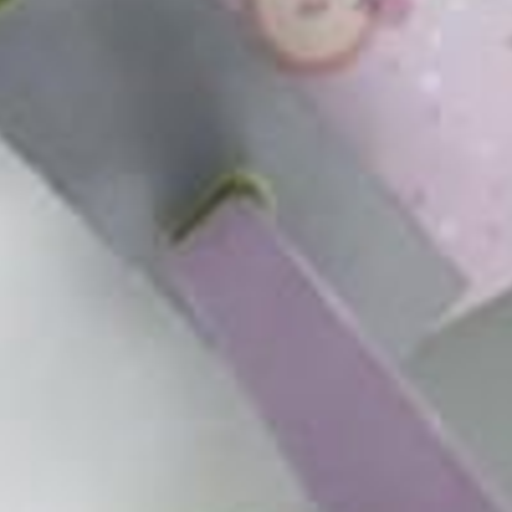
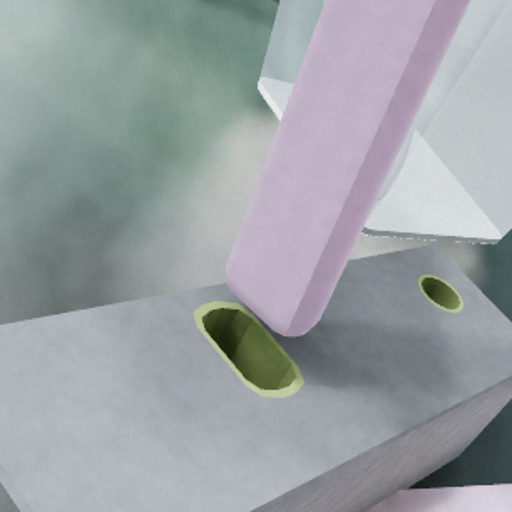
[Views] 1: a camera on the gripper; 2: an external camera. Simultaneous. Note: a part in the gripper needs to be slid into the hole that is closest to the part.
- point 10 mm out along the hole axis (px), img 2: (277, 297)
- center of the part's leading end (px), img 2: (265, 311)
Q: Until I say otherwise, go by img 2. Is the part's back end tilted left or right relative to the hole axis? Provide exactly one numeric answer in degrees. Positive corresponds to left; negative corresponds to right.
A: 6
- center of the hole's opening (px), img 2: (249, 347)
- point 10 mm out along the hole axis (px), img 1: (244, 244)
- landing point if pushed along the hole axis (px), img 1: (201, 226)
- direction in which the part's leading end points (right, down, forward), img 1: [-0.31, -0.11, 0.94]
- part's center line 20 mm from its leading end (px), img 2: (317, 185)
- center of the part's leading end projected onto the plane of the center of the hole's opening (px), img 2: (252, 335)
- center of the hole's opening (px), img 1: (219, 226)
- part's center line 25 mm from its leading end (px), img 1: (258, 299)
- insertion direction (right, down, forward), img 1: [-0.42, -0.04, 0.91]
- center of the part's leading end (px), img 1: (213, 235)
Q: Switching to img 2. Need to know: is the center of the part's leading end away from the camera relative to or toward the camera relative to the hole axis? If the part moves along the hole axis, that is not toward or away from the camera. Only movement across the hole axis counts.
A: away
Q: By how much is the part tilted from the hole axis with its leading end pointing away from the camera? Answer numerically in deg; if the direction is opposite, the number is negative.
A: -5
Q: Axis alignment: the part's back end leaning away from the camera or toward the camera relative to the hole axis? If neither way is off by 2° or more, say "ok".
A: away
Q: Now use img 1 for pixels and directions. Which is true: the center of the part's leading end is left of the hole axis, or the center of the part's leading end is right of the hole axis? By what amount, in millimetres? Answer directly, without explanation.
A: 2.8 mm left
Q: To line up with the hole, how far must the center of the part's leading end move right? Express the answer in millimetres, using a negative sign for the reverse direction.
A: 2.8
